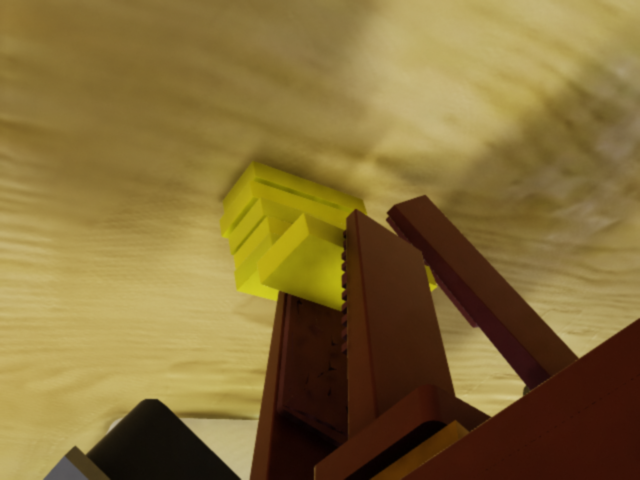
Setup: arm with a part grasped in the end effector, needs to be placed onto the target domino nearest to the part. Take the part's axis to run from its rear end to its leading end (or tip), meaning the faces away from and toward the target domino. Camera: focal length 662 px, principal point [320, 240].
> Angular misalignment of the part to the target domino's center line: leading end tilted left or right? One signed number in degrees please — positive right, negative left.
-1
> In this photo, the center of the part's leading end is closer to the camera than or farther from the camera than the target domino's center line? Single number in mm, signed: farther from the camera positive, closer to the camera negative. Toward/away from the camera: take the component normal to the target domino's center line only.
-24.6
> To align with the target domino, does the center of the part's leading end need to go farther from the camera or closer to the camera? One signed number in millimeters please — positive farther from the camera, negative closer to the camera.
+24.6
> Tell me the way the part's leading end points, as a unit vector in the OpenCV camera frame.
[-0.20, -0.72, 0.67]
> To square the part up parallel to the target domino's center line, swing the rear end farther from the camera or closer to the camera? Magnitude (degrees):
3° farther
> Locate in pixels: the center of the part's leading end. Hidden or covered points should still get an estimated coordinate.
[346, 264]
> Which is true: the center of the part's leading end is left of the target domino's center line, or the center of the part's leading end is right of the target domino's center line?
right
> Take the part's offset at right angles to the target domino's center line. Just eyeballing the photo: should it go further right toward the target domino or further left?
It should go further left.
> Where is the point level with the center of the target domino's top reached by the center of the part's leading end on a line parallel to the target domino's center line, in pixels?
[337, 231]
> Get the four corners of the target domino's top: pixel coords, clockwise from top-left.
[273, 250], [391, 286], [351, 321], [235, 291]
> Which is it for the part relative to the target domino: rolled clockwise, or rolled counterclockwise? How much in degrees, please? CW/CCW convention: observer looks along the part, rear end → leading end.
3° clockwise
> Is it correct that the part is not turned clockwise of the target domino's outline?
No
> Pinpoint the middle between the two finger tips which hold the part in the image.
[348, 272]
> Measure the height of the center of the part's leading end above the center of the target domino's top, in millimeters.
11.6
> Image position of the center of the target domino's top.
[316, 289]
